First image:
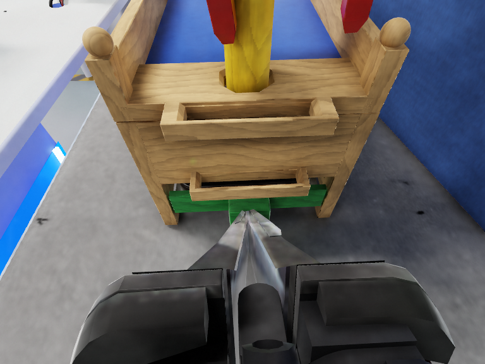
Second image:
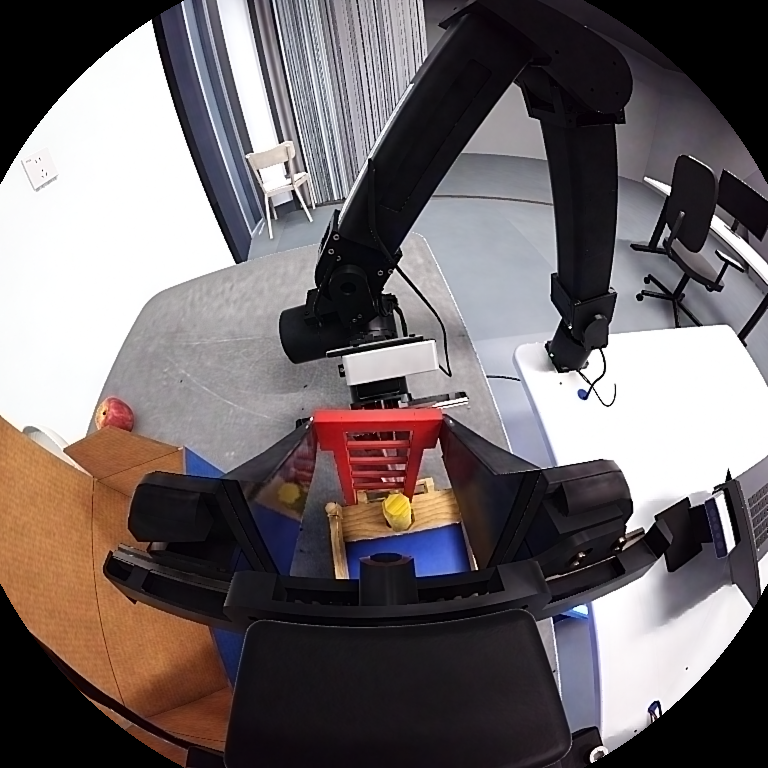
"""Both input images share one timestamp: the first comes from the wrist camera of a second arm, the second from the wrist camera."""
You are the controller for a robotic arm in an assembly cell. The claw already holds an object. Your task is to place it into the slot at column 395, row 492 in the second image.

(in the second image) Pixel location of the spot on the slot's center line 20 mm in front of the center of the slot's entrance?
[394, 486]
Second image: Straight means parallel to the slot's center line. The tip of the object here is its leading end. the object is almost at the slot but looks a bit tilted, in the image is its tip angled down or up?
its tip is angled down.
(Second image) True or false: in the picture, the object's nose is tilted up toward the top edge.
False
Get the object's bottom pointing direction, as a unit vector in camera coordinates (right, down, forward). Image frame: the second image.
[-0.01, 0.71, 0.71]
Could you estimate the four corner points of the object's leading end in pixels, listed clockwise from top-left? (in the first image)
[222, 37], [357, 24], [359, 33], [220, 46]
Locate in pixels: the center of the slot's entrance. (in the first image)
[249, 108]
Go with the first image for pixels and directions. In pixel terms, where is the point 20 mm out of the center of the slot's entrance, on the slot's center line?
[249, 53]
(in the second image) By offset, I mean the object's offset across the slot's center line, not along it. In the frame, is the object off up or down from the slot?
down
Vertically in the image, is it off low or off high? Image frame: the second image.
Low
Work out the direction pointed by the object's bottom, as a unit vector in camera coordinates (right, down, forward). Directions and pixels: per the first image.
[0.13, 0.47, 0.87]
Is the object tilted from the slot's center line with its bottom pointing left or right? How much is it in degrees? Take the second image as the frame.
Left, 5.8°
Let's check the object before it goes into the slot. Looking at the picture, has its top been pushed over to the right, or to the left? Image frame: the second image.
Right
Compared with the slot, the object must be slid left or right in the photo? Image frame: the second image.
Right
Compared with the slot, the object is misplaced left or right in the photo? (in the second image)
Left
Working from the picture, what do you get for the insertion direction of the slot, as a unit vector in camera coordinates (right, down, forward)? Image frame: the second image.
[0.09, 0.57, 0.82]
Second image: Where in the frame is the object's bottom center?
[378, 502]
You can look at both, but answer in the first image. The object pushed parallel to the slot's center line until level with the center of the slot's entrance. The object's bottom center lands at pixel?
[281, 90]
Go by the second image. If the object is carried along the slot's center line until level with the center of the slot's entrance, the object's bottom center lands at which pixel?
[381, 507]
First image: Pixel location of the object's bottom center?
[287, 35]
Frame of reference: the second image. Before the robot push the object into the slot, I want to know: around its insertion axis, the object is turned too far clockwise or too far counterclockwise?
Too far clockwise
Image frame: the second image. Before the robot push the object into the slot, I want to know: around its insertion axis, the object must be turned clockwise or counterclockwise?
Counterclockwise
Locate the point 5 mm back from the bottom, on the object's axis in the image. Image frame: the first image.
[287, 20]
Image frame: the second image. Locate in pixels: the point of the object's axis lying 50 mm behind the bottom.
[378, 470]
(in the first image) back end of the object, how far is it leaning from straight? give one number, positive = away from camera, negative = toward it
-10.5°
